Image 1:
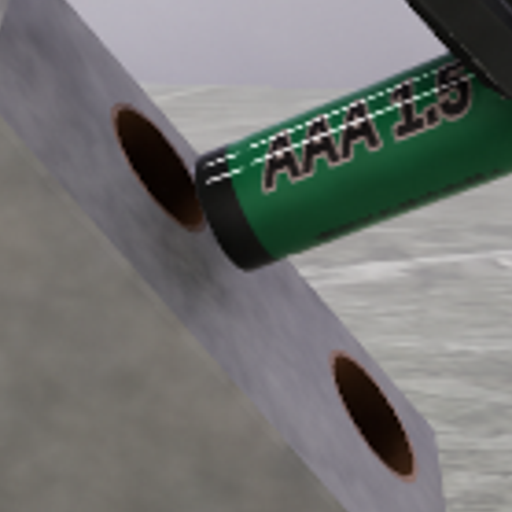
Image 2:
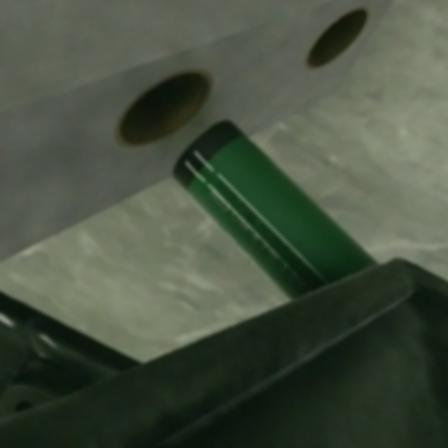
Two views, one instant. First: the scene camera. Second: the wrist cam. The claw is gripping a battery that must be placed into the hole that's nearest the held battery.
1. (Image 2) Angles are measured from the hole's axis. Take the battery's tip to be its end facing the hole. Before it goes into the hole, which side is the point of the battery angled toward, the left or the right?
It's angled toward the left.
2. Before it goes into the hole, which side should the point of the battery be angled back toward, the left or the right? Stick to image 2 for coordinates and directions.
It should be angled back toward the right.
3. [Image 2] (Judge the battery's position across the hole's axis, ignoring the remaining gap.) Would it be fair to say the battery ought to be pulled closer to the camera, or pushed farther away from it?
pulled
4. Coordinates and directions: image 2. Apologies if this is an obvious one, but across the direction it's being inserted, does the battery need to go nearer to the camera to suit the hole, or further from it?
nearer
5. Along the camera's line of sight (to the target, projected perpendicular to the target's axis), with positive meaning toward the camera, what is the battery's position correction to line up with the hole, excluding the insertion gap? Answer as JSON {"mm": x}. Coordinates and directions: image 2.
{"mm": 7.2}
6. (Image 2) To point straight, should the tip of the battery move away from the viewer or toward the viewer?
away
